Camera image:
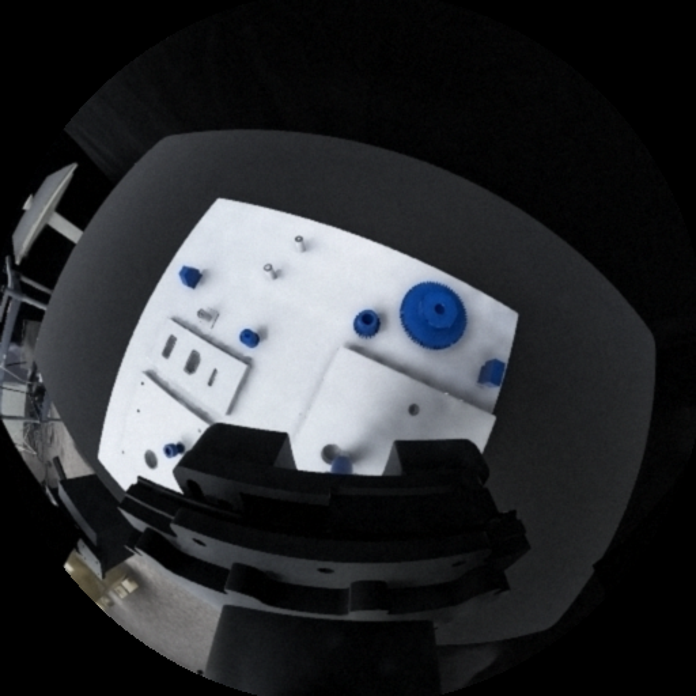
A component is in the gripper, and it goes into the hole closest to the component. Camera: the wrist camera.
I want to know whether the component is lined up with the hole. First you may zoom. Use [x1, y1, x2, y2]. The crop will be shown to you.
[290, 380, 430, 520]
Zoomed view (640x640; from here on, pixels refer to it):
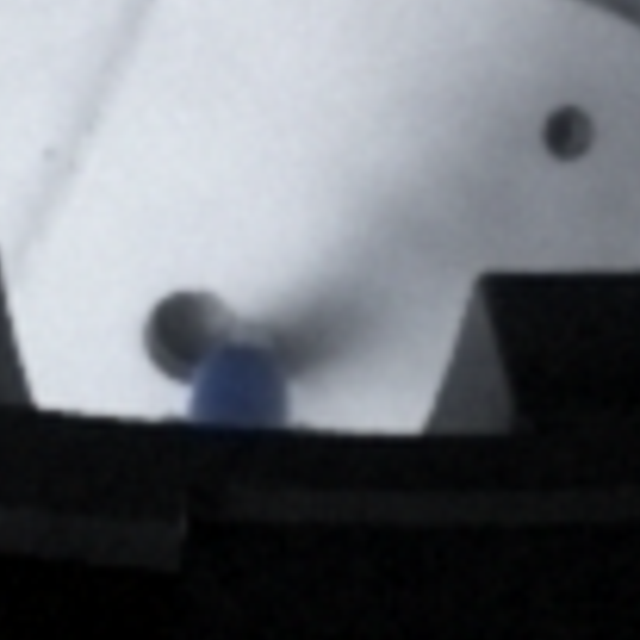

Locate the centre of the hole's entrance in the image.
(194, 338)

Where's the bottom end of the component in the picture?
(240, 386)

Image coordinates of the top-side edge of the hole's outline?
(194, 290)

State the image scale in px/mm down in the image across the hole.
5.6

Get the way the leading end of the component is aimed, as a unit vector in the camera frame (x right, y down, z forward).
[0.01, 0.06, 1.00]

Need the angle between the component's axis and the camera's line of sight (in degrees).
24°

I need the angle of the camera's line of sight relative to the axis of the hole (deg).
14°

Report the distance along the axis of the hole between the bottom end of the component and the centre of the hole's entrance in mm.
Can't tell exactly from nearly end-on: roughly 0 to 19 mm. A look from the side would help.

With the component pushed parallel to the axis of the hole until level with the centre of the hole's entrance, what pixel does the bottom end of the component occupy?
(242, 374)

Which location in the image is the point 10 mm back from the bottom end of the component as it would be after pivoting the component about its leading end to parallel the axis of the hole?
(239, 403)

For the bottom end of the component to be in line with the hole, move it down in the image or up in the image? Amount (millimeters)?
Up, 6.4 mm

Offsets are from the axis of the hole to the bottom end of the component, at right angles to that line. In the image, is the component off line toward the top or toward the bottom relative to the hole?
Toward the bottom

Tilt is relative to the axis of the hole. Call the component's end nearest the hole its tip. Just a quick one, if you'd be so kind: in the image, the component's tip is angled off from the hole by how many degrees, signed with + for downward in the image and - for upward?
-8°

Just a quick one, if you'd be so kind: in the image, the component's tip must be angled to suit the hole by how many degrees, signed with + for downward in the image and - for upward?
+8°

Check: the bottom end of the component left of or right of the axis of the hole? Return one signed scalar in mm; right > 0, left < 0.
8.1
